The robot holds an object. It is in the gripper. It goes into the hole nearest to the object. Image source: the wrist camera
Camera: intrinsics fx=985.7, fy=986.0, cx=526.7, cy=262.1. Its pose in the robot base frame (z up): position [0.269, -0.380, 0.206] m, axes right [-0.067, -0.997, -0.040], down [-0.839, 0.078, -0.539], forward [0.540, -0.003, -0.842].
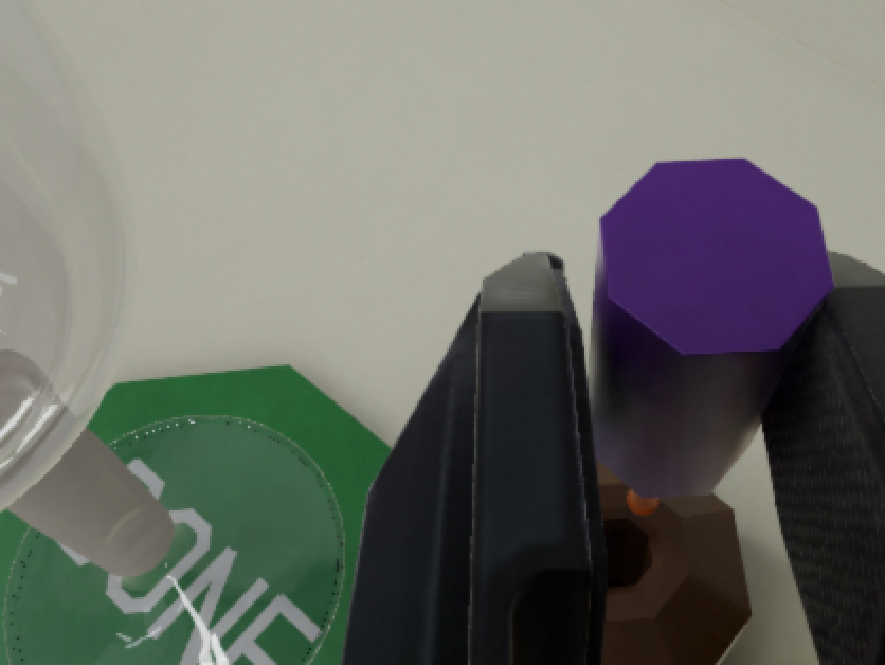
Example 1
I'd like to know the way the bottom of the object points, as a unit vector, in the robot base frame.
[0.07, 0.01, -1.00]

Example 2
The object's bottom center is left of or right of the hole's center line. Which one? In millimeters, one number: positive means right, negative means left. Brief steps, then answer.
Bottom at [641, 503], hole at [617, 549]
Gap along the axis ≈ 17.6 mm
Pushed straight in, it lands at [635, 539]
Its miss has a component of 16.3 px right
Scale that way ≈ 6.22 px/mm
Offset = 16.3 / 6.22 = 2.6 mm
Answer: 2.6

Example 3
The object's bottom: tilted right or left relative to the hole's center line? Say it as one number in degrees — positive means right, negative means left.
-2

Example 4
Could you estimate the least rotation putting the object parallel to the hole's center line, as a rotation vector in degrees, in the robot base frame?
[-1, 4, 0]

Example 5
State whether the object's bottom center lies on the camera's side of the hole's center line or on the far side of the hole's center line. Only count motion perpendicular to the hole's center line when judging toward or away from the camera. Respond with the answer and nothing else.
far side

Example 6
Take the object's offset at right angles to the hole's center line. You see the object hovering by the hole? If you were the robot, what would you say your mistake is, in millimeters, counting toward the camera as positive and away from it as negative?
-2.2 mm

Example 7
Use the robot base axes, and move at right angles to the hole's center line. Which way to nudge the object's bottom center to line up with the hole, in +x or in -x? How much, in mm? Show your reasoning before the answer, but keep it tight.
Move right ≈ -2.6 mm, along [-0.27, -0.96, 0.00]
Move away from the camera ≈ -2.2 mm, along [0.96, -0.27, 0.00]
x: -2.6 × -0.27 + -2.2 × 0.96 = -1.4 mm
Answer: -x, 1.4 mm

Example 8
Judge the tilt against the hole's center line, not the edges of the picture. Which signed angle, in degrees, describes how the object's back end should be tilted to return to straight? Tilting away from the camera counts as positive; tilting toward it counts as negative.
+4°

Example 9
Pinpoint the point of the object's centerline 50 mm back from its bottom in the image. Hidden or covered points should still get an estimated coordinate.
[679, 374]

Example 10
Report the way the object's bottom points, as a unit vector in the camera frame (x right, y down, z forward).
[0.02, 0.48, 0.88]

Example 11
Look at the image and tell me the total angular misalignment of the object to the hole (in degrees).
4 degrees
